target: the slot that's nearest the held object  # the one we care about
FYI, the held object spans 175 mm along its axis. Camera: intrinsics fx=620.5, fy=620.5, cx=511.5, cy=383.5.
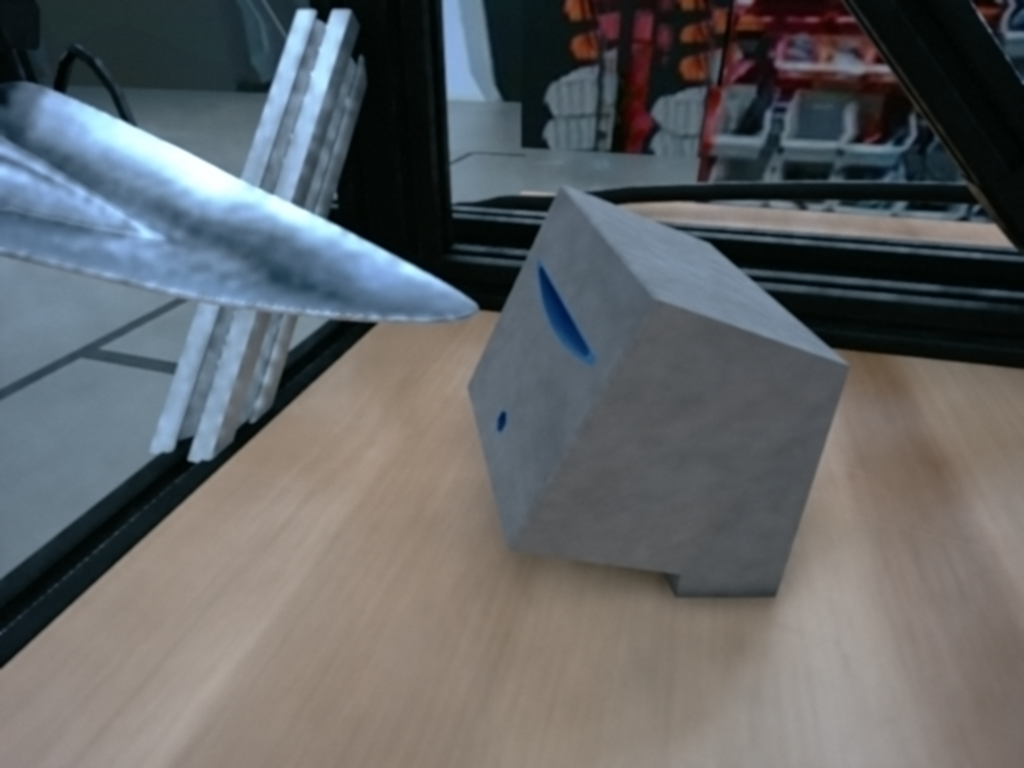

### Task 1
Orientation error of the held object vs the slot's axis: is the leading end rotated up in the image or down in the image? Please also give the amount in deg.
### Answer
2 degrees up

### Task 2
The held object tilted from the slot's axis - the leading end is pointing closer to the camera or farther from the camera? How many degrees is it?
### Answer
5 degrees farther

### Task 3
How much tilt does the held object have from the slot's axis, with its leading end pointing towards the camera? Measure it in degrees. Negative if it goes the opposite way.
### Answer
-5
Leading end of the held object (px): (477,308)
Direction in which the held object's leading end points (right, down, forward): [0.87, 0.17, 0.46]
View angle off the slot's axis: 65 degrees
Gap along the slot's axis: 14 mm
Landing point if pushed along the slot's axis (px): (551,330)
